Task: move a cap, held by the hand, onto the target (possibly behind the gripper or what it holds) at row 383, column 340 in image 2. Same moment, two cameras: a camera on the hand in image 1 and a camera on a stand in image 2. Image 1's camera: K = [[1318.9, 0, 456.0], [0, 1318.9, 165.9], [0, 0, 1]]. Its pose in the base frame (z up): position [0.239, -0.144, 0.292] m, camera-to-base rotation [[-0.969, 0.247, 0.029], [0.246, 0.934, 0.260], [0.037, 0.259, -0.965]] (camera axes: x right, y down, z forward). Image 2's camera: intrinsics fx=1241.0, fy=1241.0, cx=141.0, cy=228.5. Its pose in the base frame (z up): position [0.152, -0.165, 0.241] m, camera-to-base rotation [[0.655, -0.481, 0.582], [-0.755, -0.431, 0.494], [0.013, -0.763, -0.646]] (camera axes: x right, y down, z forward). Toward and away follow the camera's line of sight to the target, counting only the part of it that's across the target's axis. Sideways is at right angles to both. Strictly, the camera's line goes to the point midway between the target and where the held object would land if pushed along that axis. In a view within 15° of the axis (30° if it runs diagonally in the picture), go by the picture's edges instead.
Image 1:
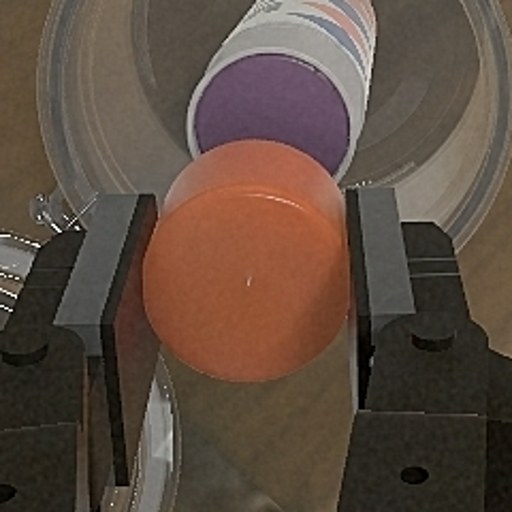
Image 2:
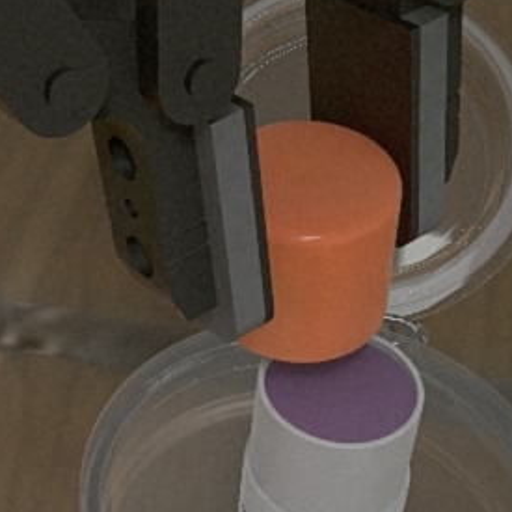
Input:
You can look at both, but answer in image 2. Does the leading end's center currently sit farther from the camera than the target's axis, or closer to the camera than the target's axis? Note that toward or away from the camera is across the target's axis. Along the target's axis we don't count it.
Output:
Farther

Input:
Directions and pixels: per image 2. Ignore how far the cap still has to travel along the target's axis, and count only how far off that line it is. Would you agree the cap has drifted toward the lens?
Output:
No

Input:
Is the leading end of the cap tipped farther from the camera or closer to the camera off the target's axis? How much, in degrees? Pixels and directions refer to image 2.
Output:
Farther, 3 deg

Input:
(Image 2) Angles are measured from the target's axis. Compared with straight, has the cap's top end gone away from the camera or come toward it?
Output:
Toward

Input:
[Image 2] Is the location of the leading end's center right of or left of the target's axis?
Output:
Left

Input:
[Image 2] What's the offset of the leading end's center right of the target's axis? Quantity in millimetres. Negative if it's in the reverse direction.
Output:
-8.2

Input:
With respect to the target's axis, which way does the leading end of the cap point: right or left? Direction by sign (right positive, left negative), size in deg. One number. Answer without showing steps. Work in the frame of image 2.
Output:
2
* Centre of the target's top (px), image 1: (271, 130)
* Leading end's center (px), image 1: (255, 230)
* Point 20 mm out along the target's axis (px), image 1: (257, 166)
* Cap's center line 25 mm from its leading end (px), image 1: (247, 288)
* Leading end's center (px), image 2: (297, 296)
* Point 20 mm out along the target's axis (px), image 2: (356, 285)
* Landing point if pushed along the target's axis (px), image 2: (294, 325)
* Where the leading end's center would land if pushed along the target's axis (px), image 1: (260, 217)
